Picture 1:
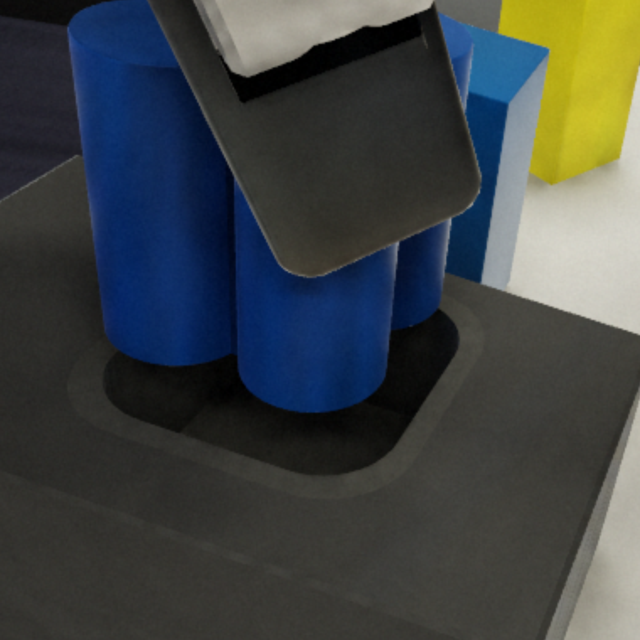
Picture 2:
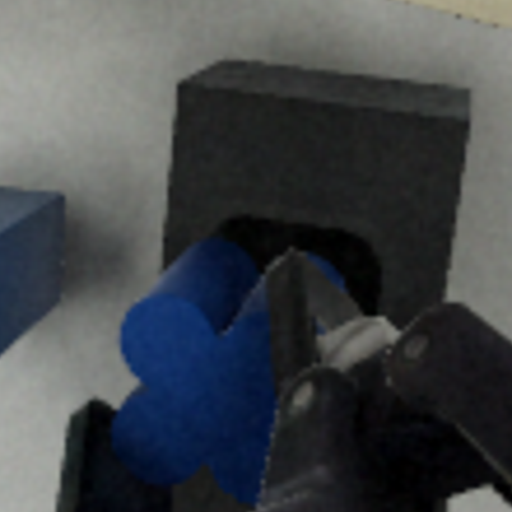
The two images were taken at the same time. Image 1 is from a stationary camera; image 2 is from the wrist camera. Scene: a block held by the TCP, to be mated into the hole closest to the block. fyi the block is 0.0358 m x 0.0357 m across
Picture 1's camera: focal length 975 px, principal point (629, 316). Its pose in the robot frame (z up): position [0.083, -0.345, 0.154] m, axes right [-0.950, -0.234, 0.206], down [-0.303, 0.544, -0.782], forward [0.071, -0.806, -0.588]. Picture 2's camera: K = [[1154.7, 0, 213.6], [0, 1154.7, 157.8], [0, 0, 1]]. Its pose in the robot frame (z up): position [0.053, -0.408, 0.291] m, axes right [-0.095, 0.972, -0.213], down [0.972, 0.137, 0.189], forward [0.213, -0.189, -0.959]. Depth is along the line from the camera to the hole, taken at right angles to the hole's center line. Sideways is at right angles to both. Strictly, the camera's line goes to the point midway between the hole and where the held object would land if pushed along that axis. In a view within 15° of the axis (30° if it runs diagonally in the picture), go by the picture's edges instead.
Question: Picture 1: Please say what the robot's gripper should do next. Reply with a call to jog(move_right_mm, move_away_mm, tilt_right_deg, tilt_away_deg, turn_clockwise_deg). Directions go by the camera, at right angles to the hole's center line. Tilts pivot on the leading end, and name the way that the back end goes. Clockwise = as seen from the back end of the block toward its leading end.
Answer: jog(1.2, -7.0, 0, 0, 0)
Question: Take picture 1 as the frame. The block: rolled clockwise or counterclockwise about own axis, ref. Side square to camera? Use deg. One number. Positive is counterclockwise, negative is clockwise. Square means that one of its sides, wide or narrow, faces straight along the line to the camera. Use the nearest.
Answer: -29.1
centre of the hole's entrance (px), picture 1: (294, 353)
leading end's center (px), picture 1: (285, 307)
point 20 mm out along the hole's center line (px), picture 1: (295, 224)
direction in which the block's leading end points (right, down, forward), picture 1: [-0.21, 0.79, 0.58]
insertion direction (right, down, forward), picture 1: [-0.21, 0.78, 0.59]
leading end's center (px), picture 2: (255, 328)
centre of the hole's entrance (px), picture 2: (285, 309)
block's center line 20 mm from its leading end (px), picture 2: (235, 363)
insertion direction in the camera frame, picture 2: [0.21, -0.19, 0.96]
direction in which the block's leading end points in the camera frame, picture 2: [0.22, -0.18, 0.96]
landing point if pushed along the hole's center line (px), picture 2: (257, 325)
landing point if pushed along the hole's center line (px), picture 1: (285, 319)
